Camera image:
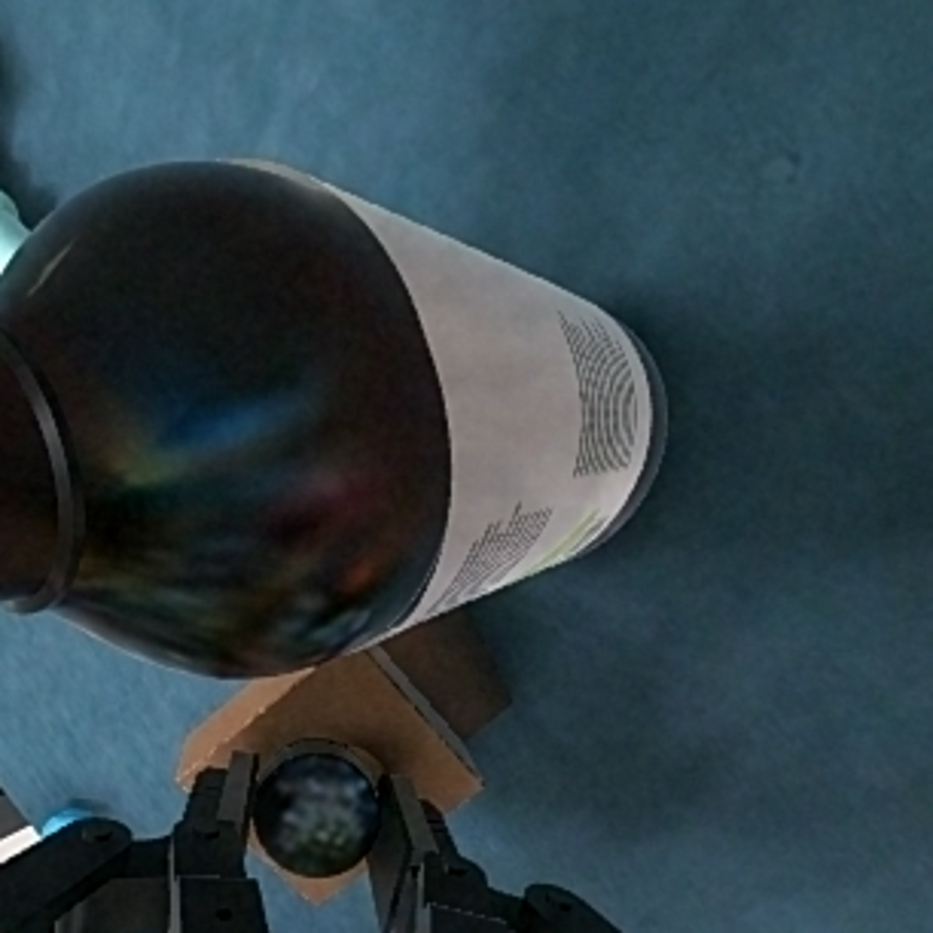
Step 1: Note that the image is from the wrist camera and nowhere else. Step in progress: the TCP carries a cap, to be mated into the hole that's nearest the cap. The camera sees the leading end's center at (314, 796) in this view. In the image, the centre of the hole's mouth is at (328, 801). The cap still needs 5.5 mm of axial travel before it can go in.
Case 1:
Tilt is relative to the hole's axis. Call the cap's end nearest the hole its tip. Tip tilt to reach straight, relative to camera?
15° toward the camera.
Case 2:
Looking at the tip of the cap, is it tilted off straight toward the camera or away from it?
Away
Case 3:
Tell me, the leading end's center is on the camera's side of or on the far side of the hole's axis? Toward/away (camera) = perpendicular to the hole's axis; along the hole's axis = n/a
camera's side
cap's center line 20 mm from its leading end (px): (317, 821)
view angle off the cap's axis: 16 degrees
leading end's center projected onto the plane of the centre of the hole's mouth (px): (313, 785)
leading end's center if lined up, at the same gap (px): (330, 813)
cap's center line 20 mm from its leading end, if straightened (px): (318, 842)
